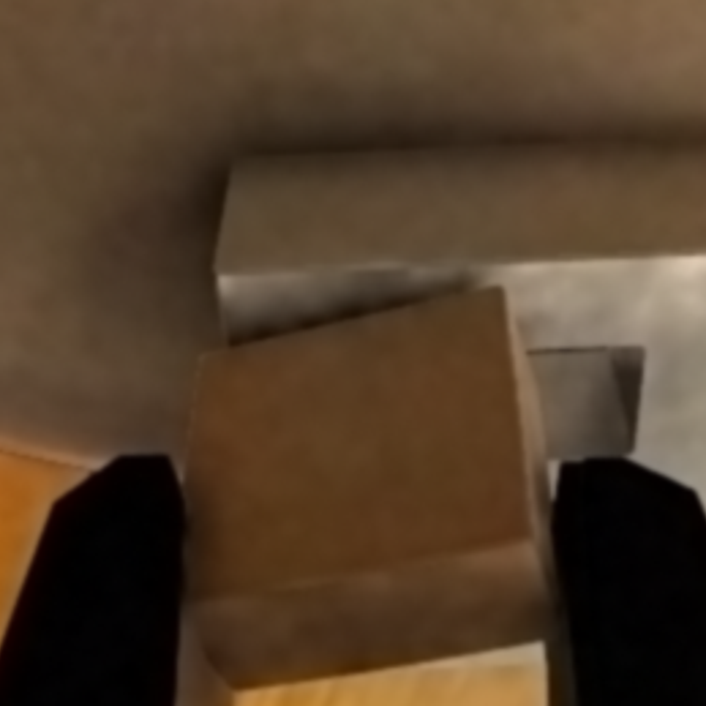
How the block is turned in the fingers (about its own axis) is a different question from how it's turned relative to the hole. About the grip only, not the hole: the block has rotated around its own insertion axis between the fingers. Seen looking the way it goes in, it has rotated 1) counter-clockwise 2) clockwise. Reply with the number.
1
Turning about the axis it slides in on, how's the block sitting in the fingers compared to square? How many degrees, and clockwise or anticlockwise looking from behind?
15 degrees anticlockwise
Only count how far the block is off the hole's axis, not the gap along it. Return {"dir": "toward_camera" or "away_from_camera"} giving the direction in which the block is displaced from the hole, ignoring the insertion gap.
{"dir": "toward_camera"}
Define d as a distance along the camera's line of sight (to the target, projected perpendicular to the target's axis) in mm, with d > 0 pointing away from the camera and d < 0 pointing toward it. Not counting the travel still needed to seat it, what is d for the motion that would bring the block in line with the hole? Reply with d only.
7.9
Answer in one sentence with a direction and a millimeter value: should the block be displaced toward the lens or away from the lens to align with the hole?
It should be displaced 7.9 mm away from the lens.
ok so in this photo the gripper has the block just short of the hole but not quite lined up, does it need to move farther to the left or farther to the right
farther to the right
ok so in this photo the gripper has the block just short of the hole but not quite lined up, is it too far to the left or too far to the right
too far to the left
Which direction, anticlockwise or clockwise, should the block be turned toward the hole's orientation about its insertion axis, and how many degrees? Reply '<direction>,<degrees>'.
clockwise,15
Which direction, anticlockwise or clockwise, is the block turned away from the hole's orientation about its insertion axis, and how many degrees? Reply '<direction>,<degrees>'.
anticlockwise,15
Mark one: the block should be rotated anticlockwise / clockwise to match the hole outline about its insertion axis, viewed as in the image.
clockwise
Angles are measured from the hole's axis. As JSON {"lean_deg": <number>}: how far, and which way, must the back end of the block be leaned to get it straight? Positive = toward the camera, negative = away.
{"lean_deg": 4}
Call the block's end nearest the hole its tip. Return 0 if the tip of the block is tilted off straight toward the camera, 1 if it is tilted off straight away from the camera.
0
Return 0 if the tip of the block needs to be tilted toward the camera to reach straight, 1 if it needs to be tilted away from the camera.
1
